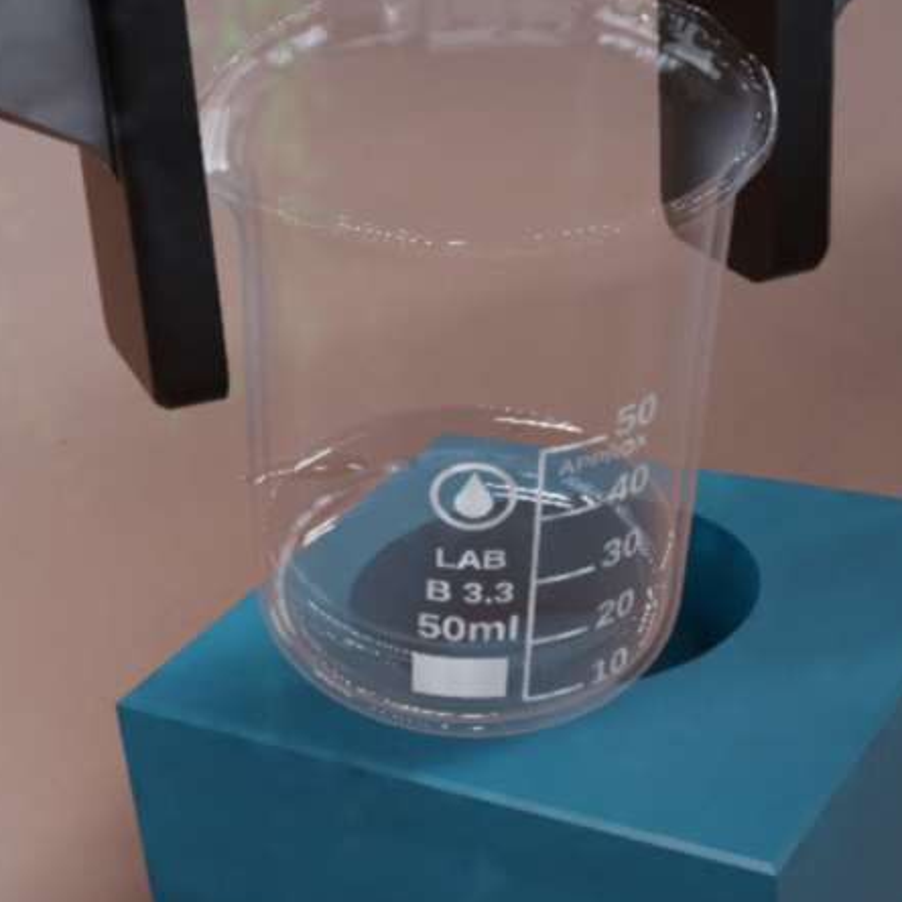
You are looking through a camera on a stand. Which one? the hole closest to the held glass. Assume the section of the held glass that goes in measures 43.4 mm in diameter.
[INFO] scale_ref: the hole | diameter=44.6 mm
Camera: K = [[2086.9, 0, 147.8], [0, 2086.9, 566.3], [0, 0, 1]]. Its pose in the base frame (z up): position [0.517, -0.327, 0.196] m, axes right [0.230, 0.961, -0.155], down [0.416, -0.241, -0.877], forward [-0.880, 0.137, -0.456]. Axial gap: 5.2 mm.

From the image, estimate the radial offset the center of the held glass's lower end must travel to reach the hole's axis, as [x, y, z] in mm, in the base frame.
[-8.6, 12.9, 0.0]

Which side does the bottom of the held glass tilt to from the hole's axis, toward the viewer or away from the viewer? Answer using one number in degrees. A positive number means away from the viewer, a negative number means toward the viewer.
14

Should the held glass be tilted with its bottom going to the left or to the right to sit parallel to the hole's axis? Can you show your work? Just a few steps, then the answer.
Bottom at [464, 606]
50 mm back along its center line: [481, 195]
If it were straight, that would be at [418, 145]
The difference has a component of 59.6 px to the right
At about 11.07 px/mm, that's 59.6 / 11.07 = 5.4 mm
Its back end leans asin(5.4 / 50) = 6° that way, so its bottom points to the left
Final answer: right

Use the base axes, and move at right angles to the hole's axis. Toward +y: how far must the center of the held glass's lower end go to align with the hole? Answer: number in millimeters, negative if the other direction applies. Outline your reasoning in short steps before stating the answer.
Move to the right ≈ 9.3 mm, along [0.34, 0.94, 0.00]
Move away from the viewer ≈ 12.4 mm, along [-0.94, 0.34, 0.00]
y: 9.3 × 0.94 + 12.4 × 0.34 = 13.0 mm
Final answer: 13.0

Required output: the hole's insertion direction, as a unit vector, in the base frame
[0.00, 0.00, -1.00]

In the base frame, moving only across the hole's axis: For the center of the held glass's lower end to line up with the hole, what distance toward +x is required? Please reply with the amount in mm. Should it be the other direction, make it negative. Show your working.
Move to the right ≈ 9.3 mm, along [0.34, 0.94, 0.00]
Move away from the viewer ≈ 12.4 mm, along [-0.94, 0.34, 0.00]
x: 9.3 × 0.34 + 12.4 × -0.94 = -8.5 mm
Final answer: -8.5

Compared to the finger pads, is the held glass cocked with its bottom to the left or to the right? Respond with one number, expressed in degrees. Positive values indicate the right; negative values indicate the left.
1

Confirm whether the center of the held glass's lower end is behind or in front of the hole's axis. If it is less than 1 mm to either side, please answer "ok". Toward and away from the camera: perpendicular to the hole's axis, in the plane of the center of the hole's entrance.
in front
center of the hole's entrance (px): [550, 585]
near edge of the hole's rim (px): [563, 692]
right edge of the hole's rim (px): [758, 568]
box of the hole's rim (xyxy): [348, 494, 759, 692]
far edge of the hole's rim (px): [538, 496]
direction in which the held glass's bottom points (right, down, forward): [0.07, 0.74, 0.66]
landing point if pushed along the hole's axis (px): [468, 649]
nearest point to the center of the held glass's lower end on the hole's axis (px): [546, 544]
